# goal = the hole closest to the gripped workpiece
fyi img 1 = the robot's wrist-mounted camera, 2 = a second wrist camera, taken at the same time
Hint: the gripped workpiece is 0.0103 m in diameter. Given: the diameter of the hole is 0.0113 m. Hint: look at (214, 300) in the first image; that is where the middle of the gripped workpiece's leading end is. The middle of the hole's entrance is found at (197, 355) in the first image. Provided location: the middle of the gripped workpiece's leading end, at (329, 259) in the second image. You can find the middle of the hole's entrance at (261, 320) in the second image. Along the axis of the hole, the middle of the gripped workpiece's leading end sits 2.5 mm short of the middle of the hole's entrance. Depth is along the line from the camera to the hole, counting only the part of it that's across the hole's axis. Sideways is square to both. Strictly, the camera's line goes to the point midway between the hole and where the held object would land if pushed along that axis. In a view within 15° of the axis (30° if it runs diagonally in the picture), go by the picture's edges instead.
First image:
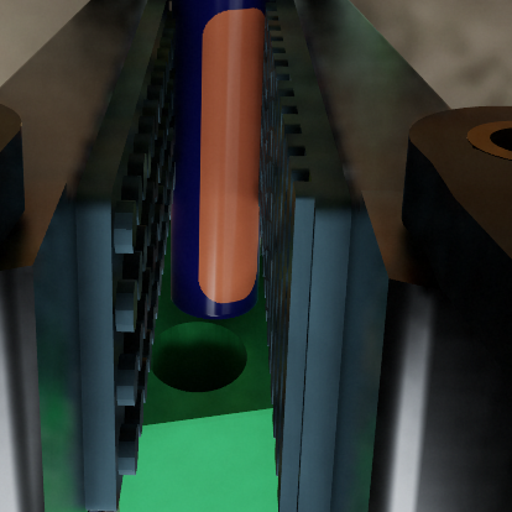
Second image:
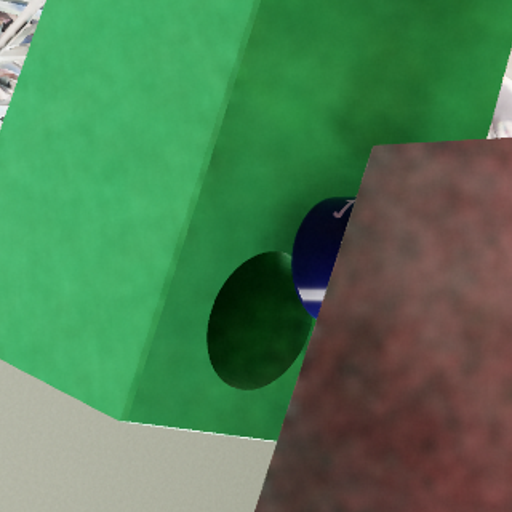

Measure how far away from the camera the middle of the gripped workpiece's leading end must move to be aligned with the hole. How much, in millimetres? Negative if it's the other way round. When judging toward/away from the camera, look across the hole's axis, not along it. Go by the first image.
-6.5

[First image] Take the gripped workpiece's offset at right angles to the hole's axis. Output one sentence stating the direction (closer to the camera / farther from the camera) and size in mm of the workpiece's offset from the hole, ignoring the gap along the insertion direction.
The workpiece is 6.5 mm farther from the camera.

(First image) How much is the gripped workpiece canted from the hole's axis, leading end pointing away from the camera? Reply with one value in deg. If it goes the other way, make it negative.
-14

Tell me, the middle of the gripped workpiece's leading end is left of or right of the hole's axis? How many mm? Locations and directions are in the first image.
Right, 2.0 mm

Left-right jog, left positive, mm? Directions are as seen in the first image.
2.0 mm

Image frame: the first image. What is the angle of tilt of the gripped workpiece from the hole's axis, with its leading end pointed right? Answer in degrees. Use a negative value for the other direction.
-1

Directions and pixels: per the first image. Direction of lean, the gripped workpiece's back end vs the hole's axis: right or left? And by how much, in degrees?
Right, 1°

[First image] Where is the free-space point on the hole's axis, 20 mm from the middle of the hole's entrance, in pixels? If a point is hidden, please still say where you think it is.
(195, 215)

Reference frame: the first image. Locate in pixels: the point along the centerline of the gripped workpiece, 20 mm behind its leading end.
(217, 140)

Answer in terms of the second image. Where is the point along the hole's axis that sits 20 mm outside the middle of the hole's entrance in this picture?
(425, 386)

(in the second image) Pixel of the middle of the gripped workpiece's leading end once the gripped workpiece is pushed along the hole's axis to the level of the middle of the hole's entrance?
(310, 253)

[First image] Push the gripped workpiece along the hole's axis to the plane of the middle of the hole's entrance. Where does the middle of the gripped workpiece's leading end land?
(214, 316)

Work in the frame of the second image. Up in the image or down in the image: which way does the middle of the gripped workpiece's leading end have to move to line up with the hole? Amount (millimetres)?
Down, 6.4 mm

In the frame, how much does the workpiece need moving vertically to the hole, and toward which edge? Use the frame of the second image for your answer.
6.4 mm, toward the bottom edge
